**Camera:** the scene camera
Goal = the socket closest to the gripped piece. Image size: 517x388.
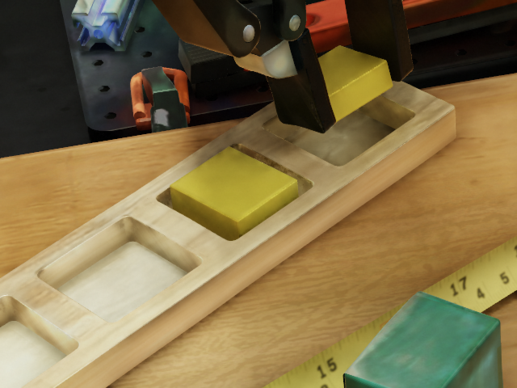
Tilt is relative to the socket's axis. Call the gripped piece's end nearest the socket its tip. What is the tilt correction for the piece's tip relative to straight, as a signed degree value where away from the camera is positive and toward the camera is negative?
+7°

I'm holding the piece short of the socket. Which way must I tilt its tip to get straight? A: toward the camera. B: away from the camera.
B

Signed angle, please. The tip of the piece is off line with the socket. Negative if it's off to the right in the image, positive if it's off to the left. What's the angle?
-9°

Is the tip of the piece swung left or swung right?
It's swung right.

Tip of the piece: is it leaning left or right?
Right.

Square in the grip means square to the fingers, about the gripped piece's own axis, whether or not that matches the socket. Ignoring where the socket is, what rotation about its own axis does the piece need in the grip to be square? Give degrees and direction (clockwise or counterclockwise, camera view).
4° counterclockwise

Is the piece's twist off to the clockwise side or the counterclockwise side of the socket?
clockwise
